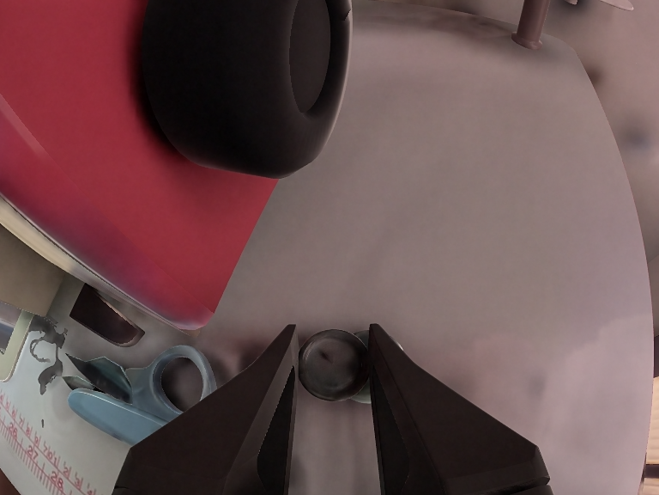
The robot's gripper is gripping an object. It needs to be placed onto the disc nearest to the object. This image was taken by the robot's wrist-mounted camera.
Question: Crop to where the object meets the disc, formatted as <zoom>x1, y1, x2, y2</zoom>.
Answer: <zoom>190, 200, 430, 440</zoom>
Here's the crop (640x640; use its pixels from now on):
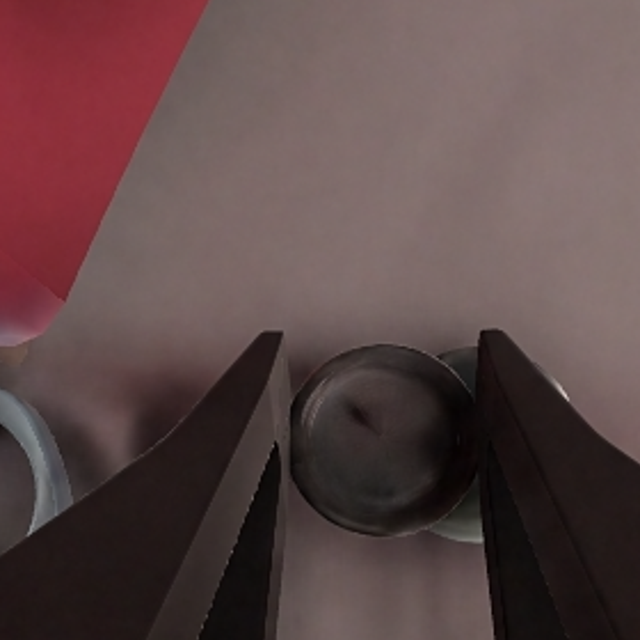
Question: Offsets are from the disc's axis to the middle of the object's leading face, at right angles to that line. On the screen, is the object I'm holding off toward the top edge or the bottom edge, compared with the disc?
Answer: bottom
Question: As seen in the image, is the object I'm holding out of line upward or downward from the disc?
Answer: downward
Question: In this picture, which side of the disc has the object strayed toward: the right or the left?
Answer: It has strayed toward the left.
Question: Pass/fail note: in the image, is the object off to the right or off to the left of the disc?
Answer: Off to the left
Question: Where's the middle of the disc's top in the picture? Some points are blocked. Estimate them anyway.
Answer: (479, 441)
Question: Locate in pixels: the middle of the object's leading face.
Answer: (383, 441)
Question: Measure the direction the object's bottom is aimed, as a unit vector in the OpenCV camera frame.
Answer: [0.02, 0.48, 0.87]
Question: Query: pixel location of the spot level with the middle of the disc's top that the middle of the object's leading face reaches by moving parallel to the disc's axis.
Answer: (388, 450)
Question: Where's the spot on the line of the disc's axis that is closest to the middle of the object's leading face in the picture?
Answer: (480, 431)
